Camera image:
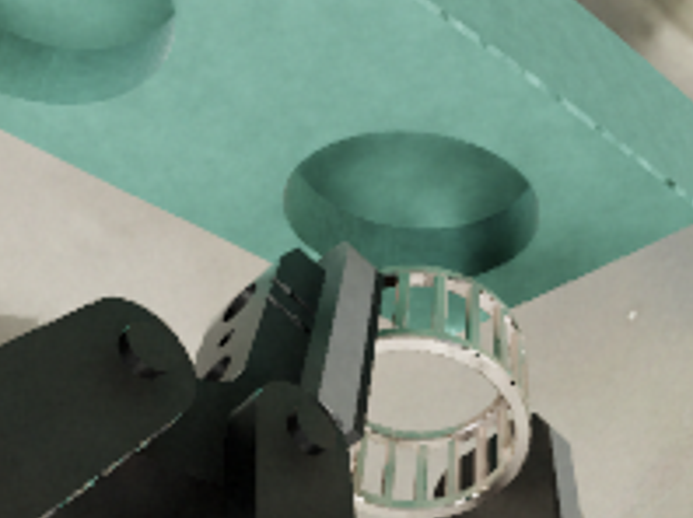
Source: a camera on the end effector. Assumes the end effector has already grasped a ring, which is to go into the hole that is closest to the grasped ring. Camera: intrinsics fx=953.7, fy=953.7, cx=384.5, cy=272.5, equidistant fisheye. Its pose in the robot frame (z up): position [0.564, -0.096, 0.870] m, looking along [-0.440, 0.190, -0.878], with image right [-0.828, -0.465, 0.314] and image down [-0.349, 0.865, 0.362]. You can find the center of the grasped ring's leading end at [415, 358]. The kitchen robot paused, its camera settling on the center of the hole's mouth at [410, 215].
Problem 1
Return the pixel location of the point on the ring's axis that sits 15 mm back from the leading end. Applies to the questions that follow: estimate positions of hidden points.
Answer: [410, 422]
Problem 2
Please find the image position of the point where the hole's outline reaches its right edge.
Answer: [538, 224]
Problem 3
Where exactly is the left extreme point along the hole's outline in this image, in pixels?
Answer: [282, 206]
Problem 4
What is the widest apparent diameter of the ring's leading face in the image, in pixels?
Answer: 220 px
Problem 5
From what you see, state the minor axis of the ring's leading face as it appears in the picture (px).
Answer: 177 px
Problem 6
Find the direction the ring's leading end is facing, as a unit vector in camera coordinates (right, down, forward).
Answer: [0.07, -0.51, 0.85]
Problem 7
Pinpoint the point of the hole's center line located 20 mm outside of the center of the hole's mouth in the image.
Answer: [401, 333]
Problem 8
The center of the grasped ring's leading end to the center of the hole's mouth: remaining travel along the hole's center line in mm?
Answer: 16.9 mm
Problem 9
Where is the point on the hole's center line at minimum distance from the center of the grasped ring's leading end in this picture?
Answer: [402, 314]
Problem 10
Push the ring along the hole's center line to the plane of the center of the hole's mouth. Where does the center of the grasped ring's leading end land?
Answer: [422, 264]
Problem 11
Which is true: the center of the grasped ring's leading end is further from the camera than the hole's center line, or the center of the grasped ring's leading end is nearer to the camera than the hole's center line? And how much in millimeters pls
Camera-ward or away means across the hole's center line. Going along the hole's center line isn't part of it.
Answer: further, 13.4 mm
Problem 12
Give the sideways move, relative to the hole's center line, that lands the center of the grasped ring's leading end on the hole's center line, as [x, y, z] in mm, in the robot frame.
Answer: [9.3, -7.4, 6.7]
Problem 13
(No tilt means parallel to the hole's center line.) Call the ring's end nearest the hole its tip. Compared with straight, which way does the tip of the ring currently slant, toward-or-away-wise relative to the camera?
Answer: Away from the camera
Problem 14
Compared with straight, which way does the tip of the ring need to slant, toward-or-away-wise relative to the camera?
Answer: Toward the camera
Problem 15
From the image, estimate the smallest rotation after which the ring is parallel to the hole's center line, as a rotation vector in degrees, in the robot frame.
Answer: [-22, -11, 10]
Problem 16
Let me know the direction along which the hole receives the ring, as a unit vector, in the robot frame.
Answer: [0.00, -0.67, -0.74]
